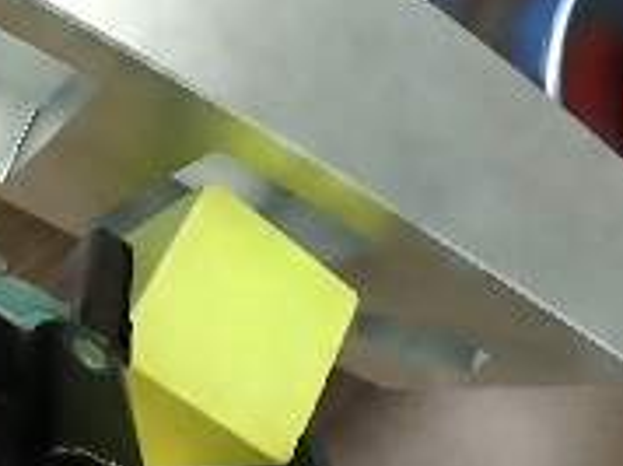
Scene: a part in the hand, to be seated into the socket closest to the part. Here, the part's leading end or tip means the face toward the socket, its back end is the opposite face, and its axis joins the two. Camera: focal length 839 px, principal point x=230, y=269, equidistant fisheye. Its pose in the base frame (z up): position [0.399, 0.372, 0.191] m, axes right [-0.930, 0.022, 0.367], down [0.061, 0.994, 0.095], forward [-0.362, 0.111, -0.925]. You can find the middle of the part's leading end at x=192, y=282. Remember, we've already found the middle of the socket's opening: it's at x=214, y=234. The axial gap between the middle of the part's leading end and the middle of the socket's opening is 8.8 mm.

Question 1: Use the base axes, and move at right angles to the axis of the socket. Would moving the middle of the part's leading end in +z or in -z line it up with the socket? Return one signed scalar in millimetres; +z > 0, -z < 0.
2.3
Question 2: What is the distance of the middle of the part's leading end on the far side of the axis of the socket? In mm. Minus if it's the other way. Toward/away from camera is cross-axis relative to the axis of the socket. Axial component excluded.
2.3
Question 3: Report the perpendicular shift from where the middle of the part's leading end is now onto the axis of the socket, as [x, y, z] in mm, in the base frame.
[0.1, -0.7, 2.3]
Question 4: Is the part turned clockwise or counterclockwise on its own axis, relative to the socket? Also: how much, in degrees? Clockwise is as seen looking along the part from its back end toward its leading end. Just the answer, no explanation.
0°
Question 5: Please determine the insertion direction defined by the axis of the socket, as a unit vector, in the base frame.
[-0.47, -0.85, -0.23]
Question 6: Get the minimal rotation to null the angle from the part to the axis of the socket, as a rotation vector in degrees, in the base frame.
[-8, 2, 10]
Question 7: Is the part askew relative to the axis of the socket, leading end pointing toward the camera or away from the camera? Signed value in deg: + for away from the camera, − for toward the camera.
11
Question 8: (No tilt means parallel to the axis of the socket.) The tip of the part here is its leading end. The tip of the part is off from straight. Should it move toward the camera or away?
toward
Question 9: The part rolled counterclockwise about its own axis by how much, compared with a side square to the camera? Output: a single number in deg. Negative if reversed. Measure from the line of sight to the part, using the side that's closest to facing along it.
-18
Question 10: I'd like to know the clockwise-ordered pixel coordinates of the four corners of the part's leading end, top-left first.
x=64, y=273, x=212, y=173, x=363, y=295, x=179, y=354
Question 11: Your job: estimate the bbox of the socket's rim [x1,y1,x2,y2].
[84, 149, 388, 288]
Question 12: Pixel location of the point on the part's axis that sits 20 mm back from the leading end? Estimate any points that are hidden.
x=140, y=379
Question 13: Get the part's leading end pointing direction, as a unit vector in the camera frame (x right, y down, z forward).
[0.40, -0.79, 0.47]
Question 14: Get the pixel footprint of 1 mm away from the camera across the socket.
1.9
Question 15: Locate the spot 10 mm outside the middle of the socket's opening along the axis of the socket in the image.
x=194, y=286
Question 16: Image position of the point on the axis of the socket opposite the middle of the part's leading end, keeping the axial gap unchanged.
x=196, y=280
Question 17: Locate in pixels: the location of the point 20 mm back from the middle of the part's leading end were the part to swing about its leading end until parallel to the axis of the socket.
x=151, y=390
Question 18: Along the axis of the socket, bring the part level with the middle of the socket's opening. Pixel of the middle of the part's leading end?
x=210, y=237
